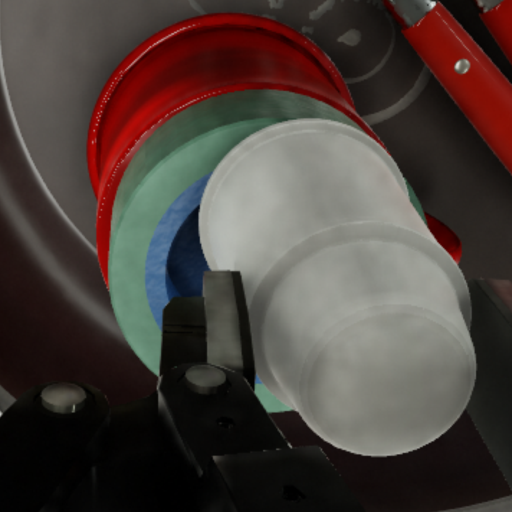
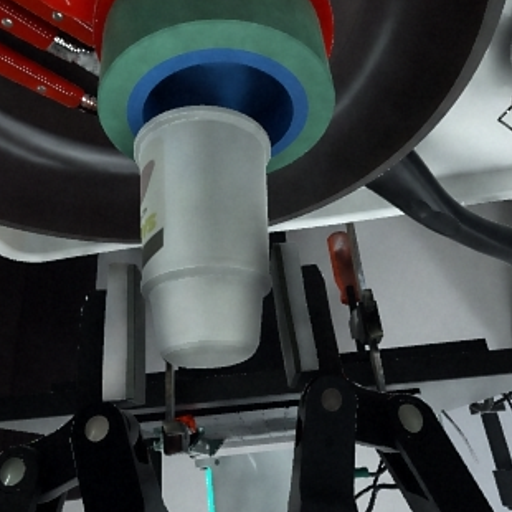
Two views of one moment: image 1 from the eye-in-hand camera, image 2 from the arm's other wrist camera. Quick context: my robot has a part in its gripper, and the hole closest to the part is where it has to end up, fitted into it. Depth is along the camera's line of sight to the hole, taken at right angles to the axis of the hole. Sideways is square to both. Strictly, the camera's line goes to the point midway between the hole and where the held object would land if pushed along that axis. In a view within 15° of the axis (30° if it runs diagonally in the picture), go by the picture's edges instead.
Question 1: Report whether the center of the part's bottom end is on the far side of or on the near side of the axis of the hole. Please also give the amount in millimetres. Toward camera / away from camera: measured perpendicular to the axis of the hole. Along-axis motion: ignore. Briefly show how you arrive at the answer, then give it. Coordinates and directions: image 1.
Image 1: leading end at (302, 219), hole at (269, 275)
Image 2: leading end at (203, 151), hole at (219, 119)
Let g be the gap along the axis, d the offset away from image 1's camera, and s the offset to the right in image 1
s ≈ 11.6 mm
In image 1 it looks -9.7 mm out along the axis: 0.44 g + 0.9 d - 0.06 s = -9.7
In image 2 it looks 10.2 mm out along the axis: 0.76 g - 0.59 d + 0.27 s = 10.2
Solving: g = 1.1 mm, d = -10.5 mm
So: 10.5 mm to the near side
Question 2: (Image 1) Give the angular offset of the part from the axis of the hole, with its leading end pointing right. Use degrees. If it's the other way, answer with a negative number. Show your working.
Leading end at (302, 219)
50 mm back along its center line: (356, 324)
If it were straight, that would be at (352, 324)
The difference has a component of 3.9 px right
At about 5.92 px/mm, that's 3.9 / 5.92 = 0.7 mm
Its rear end leans asin(0.7 / 50) = 1° that way, so its leading end points left
So: -1
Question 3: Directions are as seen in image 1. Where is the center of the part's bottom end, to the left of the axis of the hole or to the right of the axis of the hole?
right
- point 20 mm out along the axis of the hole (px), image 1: (282, 315)
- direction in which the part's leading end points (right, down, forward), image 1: [0.00, -0.35, 0.94]
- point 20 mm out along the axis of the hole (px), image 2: (222, 171)
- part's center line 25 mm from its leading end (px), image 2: (205, 214)
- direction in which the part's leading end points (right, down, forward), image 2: [-0.07, -0.89, 0.46]
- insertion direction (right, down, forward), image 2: [-0.09, -0.88, 0.46]
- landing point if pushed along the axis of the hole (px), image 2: (203, 148)
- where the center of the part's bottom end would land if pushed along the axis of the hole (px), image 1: (301, 217)
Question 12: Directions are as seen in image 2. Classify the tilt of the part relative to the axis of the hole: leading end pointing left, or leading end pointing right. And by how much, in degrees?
1° right
